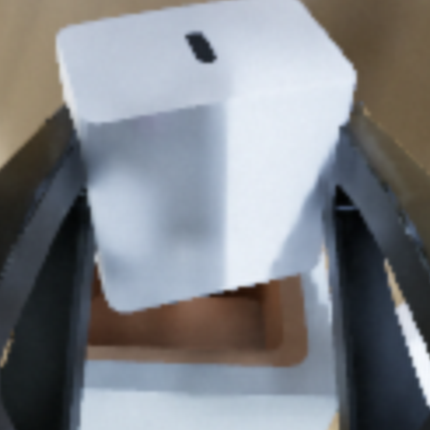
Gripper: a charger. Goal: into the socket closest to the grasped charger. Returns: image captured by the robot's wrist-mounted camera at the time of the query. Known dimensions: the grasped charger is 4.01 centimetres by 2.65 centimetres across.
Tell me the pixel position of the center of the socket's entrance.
(179, 290)
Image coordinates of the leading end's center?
(200, 290)
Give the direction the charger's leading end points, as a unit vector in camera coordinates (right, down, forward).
[0.07, 0.58, 0.81]
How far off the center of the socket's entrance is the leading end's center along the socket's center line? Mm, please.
3 mm
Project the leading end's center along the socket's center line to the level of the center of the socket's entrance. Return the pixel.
(199, 300)
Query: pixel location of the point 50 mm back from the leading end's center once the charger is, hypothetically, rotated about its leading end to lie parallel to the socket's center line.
(218, 94)
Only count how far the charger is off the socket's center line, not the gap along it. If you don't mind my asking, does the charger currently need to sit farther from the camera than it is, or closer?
farther
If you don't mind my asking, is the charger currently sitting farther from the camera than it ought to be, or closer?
closer
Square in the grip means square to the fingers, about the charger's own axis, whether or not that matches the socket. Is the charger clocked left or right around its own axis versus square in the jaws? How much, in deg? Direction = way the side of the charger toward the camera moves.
right, 17°
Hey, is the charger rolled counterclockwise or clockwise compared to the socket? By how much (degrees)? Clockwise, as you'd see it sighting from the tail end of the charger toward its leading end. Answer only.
counterclockwise, 16°
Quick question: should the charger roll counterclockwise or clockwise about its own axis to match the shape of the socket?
clockwise
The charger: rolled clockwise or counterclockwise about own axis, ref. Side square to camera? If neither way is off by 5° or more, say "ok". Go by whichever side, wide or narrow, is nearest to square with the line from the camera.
counterclockwise
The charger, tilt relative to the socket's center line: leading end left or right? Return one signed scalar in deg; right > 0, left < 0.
3
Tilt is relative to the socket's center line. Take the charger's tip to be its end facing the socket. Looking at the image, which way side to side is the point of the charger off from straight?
Right
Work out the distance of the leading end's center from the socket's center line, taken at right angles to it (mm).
5 mm
